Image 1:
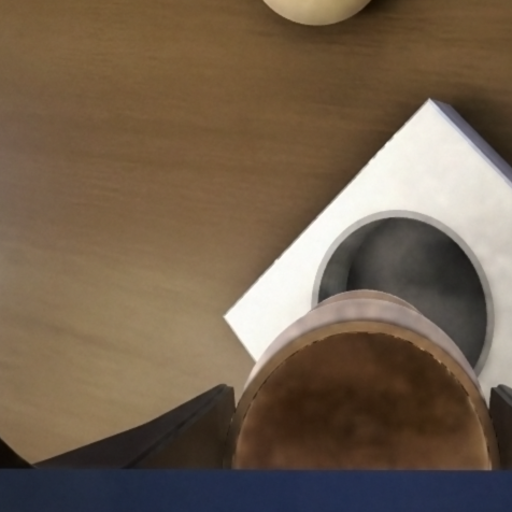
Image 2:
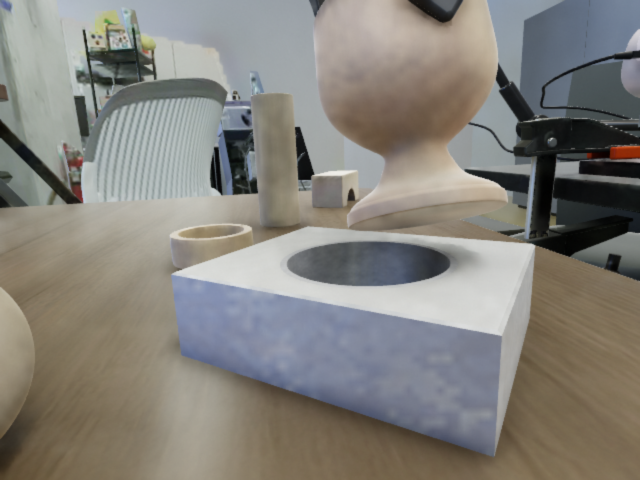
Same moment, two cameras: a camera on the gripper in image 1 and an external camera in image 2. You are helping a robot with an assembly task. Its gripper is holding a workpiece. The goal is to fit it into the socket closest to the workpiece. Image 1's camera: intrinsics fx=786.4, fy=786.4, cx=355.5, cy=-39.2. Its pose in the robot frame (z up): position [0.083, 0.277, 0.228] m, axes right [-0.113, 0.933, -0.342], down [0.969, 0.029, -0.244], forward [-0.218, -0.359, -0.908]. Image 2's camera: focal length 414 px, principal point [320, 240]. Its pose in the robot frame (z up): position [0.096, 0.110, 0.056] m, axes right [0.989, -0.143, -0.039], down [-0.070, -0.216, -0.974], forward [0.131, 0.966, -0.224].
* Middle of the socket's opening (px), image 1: [399, 309]
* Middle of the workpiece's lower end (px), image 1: [363, 383]
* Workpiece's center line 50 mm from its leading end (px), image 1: [361, 457]
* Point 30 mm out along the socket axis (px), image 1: [358, 331]
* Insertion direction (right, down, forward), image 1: [0.34, 0.24, 0.91]
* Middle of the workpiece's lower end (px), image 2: [424, 218]
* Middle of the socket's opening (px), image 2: [366, 259]
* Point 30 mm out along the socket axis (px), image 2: [364, 149]
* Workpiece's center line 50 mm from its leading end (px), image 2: [398, 42]
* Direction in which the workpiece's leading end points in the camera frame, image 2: [0.12, 0.99, -0.10]
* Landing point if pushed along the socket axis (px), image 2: [424, 259]
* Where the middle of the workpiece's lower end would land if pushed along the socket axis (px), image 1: [378, 372]
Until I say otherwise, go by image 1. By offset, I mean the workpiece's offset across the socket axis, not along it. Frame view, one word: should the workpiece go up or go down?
up
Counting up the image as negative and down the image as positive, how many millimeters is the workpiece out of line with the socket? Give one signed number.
+14.6 mm
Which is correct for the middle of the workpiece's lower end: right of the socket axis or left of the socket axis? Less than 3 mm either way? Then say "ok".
Left
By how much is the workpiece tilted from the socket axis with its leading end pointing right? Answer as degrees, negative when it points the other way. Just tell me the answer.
-19.2
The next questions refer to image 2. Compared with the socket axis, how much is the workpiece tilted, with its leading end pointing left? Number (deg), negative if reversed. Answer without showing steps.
-8.1
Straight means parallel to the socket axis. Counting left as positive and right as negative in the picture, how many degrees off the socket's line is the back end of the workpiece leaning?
8.1°
